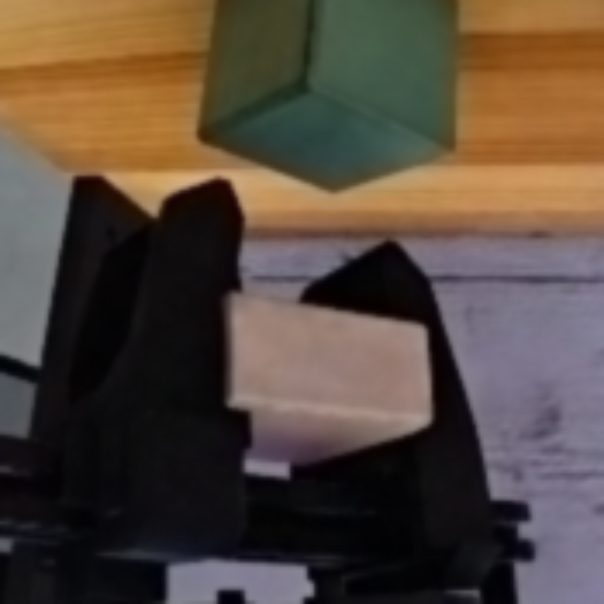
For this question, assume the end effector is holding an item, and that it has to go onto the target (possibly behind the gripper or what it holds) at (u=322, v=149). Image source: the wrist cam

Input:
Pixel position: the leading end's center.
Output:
(282, 340)

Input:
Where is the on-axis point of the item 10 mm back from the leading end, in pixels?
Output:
(284, 407)

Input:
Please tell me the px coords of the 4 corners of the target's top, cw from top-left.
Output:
(190, 142), (308, 85), (459, 157), (333, 197)

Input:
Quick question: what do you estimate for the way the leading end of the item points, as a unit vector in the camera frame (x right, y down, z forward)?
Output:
[0.00, -0.89, 0.46]

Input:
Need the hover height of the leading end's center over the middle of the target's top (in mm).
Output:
30.5 mm

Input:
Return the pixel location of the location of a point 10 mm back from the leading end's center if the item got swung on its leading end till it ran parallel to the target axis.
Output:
(274, 409)

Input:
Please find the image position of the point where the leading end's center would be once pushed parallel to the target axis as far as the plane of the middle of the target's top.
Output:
(304, 145)

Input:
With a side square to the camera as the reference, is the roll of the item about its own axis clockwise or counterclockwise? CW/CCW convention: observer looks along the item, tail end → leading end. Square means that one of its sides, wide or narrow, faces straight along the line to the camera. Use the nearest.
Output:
clockwise

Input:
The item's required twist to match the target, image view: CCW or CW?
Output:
CW

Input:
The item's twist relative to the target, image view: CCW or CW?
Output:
CCW

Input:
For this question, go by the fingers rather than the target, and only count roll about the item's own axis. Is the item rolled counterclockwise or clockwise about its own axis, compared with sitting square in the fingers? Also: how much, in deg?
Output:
counterclockwise, 9°

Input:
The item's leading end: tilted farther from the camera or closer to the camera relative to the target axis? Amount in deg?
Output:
farther, 9°

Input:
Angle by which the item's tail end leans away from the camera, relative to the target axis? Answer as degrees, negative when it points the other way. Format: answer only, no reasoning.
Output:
-9

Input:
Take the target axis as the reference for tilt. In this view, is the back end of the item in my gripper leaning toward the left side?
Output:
No
